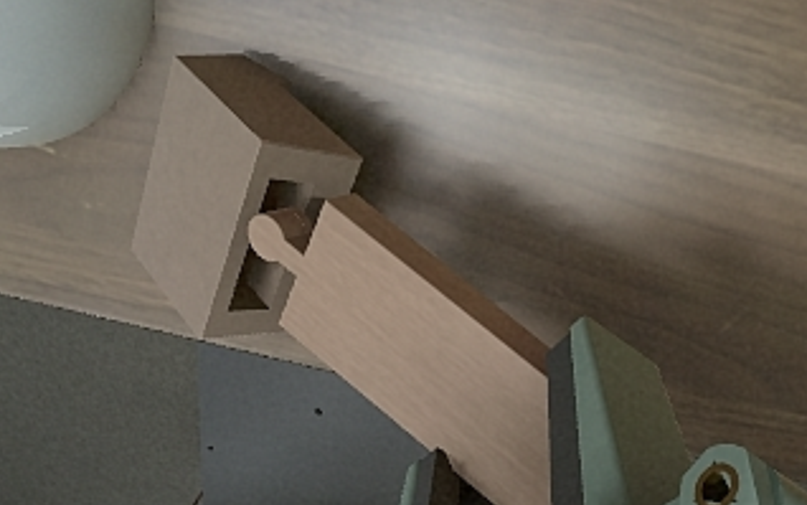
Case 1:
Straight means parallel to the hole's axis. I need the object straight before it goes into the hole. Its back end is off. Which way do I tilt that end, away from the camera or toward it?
Toward the camera.

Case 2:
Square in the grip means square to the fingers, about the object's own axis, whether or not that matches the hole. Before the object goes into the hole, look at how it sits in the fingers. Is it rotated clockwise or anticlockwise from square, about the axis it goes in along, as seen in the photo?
It's rotated anticlockwise from square.

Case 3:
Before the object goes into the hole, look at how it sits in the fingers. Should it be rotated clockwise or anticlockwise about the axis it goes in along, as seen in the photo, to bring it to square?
It should be rotated clockwise.

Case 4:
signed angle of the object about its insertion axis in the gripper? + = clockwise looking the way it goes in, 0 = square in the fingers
-2°

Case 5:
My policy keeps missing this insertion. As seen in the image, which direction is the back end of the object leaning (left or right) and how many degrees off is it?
Right, 7 degrees

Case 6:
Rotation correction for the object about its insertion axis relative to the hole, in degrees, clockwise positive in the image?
+5

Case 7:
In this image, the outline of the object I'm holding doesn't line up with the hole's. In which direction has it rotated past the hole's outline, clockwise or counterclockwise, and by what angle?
Counterclockwise, 5°.

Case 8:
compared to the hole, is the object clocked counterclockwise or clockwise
counterclockwise

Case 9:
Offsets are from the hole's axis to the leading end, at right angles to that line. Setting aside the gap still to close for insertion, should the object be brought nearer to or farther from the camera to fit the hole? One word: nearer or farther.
farther
